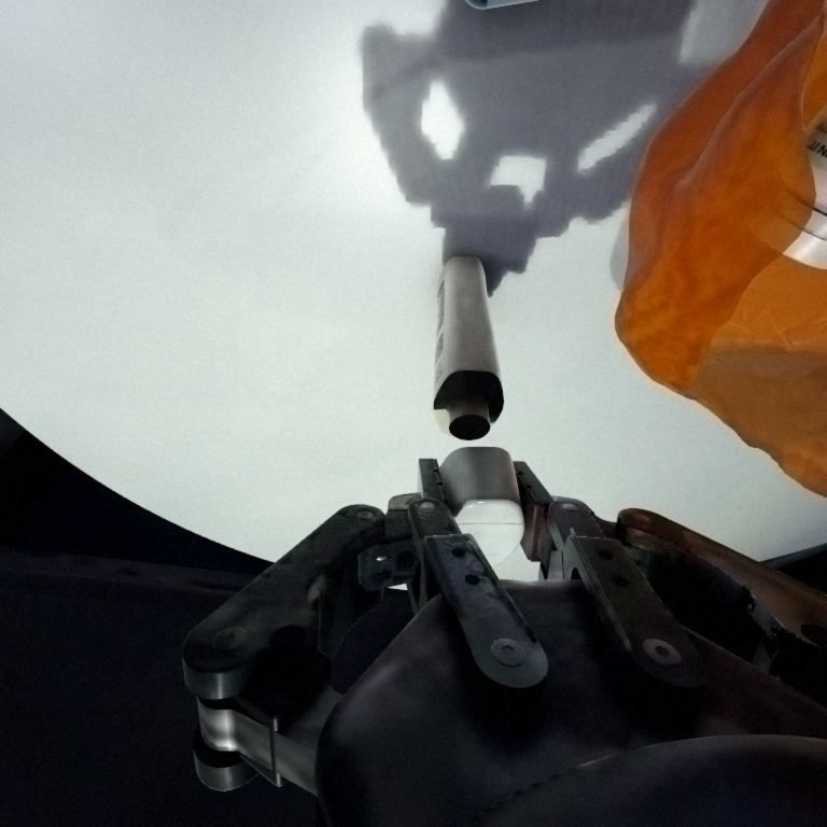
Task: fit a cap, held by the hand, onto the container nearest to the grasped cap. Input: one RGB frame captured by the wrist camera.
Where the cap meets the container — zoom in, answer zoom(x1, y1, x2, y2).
zoom(410, 360, 610, 560)
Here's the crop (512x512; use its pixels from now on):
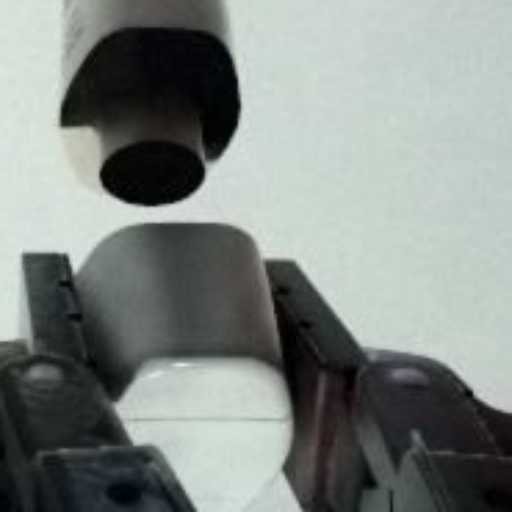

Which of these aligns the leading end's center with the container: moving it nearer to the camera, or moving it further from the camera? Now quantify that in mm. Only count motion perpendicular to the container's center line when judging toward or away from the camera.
3 mm further

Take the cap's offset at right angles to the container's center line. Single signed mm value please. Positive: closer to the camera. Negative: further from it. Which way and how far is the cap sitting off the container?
3

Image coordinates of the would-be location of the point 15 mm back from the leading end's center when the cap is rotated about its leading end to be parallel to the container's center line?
x=167, y=413

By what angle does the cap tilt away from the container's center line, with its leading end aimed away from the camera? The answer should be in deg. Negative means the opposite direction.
5

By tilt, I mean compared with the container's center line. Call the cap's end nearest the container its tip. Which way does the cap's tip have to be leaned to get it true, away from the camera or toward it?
Toward

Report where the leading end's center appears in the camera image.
x=161, y=322

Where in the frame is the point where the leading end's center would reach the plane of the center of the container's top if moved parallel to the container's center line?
x=151, y=165

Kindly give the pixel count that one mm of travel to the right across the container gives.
5.9

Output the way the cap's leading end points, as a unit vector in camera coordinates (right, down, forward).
[-0.03, -0.69, 0.72]

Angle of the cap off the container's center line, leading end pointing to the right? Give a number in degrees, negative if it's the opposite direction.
-4

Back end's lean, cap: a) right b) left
a

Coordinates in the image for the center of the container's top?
x=152, y=175

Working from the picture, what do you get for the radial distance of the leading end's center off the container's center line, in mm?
3
